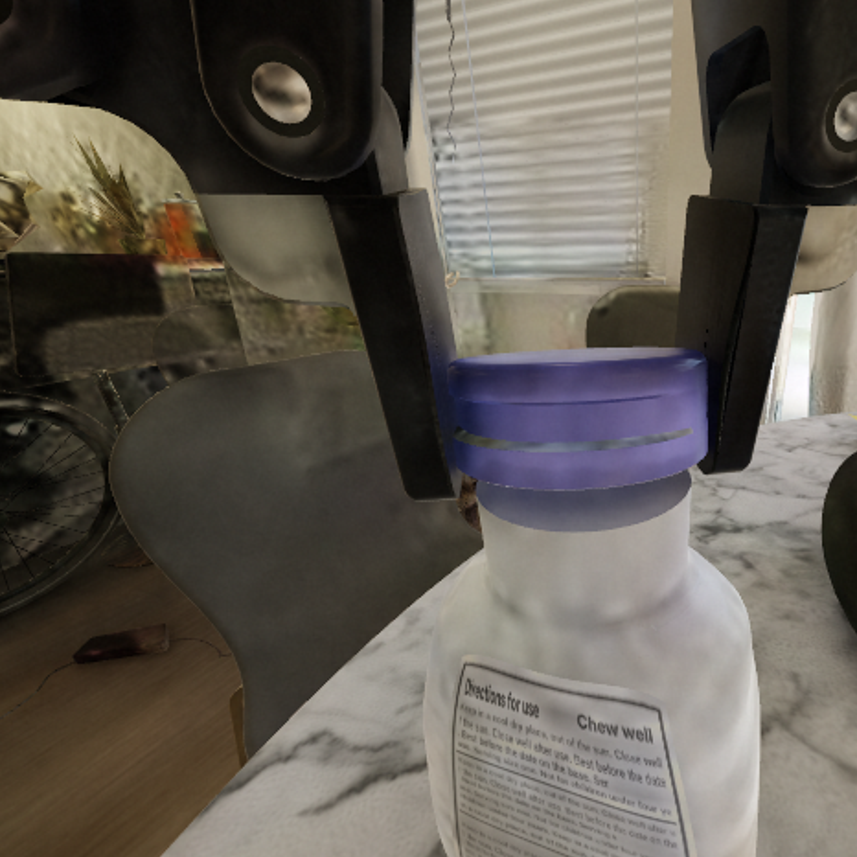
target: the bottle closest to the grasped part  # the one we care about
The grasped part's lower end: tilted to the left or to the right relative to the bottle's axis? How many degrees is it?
0 deg
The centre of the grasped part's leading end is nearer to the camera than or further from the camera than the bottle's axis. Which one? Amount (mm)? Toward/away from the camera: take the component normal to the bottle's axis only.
0.0 mm
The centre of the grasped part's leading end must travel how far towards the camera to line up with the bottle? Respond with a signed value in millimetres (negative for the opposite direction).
0.0
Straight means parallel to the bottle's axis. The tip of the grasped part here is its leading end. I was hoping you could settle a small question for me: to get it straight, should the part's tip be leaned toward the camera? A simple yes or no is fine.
No
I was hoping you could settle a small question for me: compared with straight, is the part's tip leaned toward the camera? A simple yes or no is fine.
Yes
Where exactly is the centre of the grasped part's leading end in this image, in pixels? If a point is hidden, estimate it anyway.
(582, 450)
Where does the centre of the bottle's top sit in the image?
(583, 474)
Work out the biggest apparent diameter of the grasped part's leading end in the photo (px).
250
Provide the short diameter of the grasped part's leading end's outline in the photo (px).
64
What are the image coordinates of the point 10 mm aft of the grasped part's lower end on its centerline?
(578, 388)
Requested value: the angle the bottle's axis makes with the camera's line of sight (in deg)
65
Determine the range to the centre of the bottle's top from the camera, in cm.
7.7 cm
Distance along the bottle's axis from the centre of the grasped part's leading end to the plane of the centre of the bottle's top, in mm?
4.4 mm
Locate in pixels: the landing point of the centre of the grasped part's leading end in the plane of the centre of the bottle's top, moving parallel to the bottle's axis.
(583, 474)
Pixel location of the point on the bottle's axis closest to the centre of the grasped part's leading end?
(582, 450)
